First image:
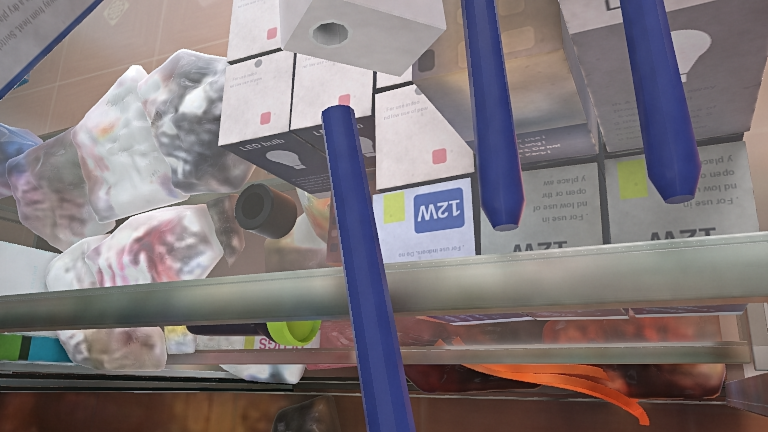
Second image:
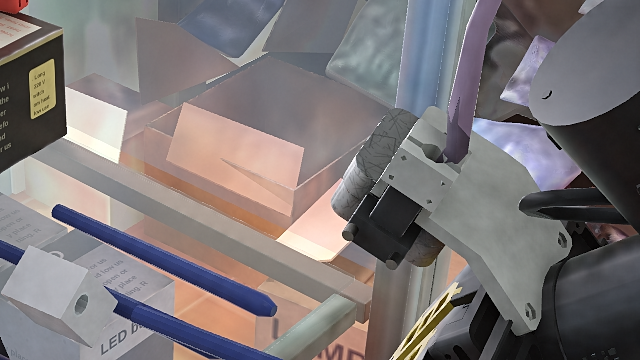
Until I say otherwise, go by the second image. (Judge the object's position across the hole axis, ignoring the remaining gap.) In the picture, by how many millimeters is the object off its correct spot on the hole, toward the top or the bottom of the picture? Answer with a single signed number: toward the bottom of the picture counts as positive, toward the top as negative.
-5.3 mm

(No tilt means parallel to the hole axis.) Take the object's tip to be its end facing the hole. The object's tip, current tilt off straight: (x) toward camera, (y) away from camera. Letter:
x

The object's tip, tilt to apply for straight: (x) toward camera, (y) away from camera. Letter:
y

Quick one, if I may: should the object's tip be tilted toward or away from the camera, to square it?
Away
